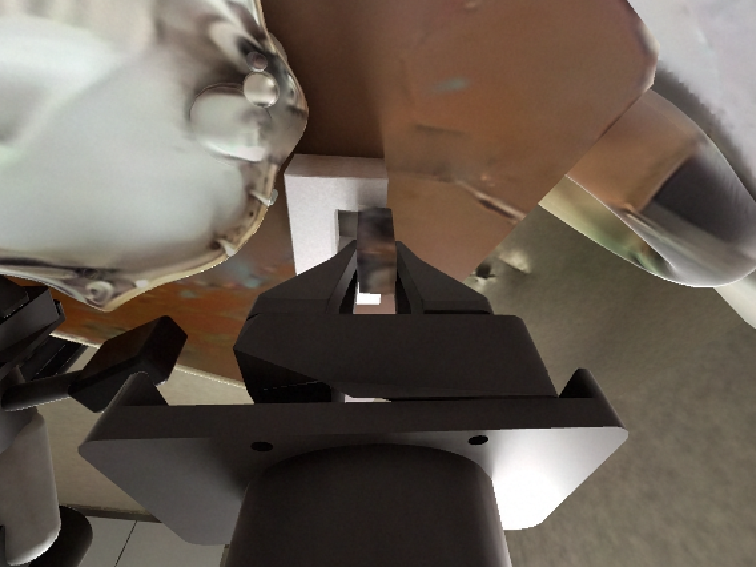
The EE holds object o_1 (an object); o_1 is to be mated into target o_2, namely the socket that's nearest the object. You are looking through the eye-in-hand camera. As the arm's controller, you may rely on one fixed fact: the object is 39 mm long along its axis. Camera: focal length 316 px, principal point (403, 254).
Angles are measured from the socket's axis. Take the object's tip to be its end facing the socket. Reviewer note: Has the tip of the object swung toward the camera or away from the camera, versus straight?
The tip has swung 2° away from the camera.

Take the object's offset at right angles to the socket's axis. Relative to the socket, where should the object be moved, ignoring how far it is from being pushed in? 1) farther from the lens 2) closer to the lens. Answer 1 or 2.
1

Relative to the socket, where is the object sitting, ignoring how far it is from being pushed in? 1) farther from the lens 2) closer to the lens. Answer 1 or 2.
2
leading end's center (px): (374, 229)
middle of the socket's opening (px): (354, 236)
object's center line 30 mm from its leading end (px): (376, 258)
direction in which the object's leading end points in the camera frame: [-0.11, -0.53, 0.84]
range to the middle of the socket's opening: 17.9 cm
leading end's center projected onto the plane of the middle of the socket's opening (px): (374, 228)
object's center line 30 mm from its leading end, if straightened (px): (376, 260)
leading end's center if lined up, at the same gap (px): (354, 236)
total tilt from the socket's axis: 2°
